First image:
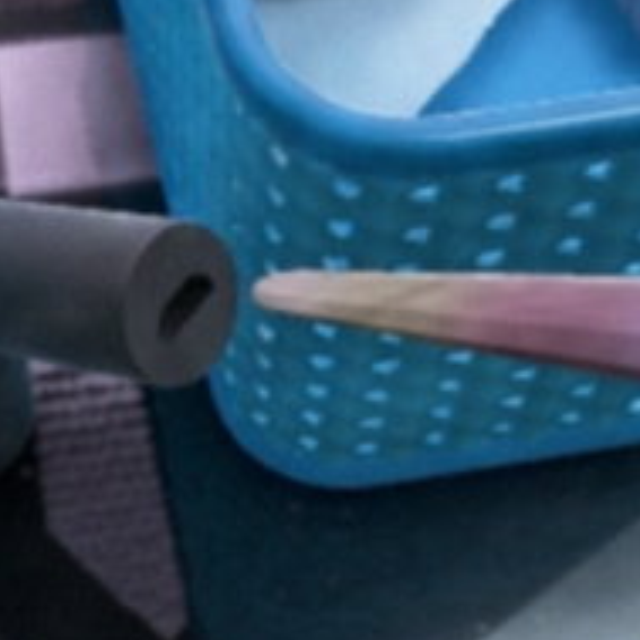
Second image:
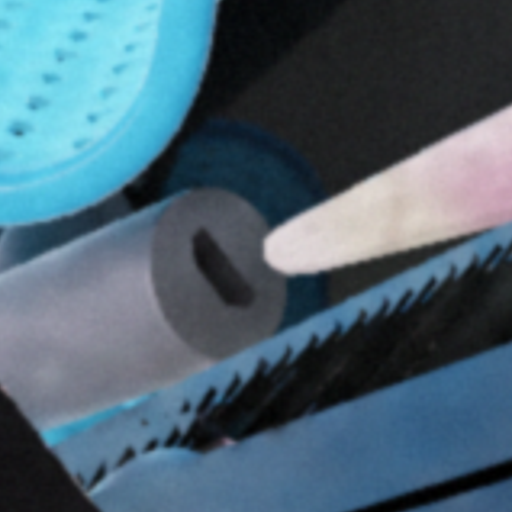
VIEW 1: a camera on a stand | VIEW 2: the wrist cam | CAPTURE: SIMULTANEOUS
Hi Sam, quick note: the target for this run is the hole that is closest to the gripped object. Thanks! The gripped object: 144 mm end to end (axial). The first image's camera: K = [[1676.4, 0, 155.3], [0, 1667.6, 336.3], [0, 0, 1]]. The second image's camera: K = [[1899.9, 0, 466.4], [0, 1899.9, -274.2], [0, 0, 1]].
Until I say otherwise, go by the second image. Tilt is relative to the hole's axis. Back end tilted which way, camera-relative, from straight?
Toward the camera.
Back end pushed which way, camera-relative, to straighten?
Away from the camera.
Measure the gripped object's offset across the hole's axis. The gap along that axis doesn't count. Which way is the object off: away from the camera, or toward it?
toward
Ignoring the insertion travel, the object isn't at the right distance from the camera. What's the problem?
It's too close to the camera.
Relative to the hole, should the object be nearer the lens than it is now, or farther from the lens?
Farther
